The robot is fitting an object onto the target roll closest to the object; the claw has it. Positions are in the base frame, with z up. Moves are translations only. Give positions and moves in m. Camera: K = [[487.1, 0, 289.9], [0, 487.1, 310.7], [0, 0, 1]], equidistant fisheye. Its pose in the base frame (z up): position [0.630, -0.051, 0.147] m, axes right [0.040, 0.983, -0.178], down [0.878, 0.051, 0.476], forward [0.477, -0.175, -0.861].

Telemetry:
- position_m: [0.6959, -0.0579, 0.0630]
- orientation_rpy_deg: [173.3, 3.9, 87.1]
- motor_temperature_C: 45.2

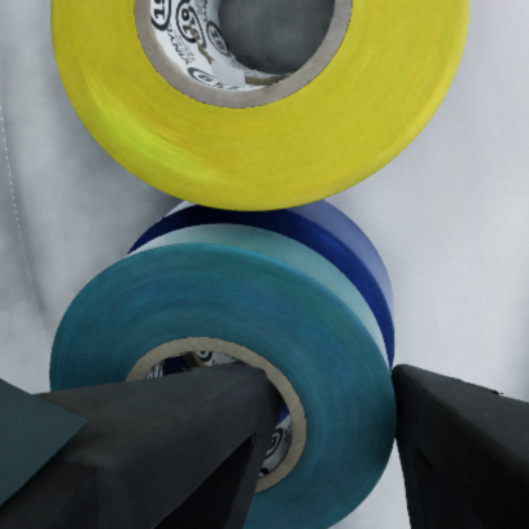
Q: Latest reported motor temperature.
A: 45.2 C
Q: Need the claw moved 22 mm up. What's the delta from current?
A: [0.0000, 0.0000, 0.0220]
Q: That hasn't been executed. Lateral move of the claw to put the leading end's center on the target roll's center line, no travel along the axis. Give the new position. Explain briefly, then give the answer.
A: Now at [0.6959, -0.0579, 0.0630]
Move by [-0.0001, -0.0003, 0.0000]
x: 0.6959 - 0.0001 = 0.6958
y: -0.0579 - 0.0003 = -0.0582
z: 0.0630 + 0.0000 = 0.0630
=> [0.6958, -0.0582, 0.0630]
